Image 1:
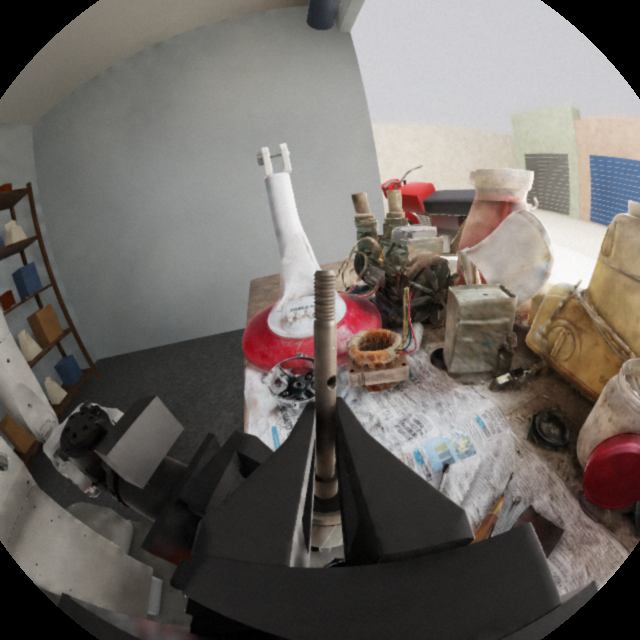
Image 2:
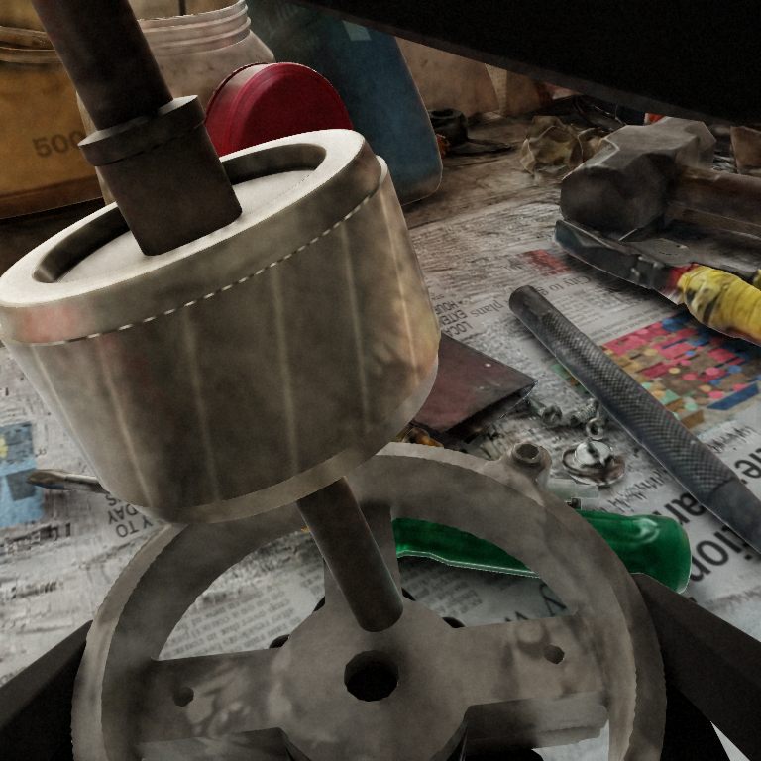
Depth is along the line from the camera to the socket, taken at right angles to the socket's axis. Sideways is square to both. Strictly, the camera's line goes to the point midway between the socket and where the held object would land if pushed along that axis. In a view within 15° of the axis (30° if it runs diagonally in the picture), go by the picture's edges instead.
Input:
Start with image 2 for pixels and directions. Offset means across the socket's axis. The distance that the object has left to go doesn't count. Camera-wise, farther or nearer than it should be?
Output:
Farther
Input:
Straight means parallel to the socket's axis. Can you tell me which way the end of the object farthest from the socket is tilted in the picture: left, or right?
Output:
Left
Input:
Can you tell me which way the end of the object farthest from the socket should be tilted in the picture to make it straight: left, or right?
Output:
Right
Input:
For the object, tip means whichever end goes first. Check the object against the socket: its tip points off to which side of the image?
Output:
Right
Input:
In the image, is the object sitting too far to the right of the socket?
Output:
Yes
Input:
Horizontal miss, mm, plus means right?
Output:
2 mm
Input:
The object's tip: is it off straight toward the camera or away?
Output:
Toward, by 6°.
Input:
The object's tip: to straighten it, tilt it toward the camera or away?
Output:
Away, by 6°.
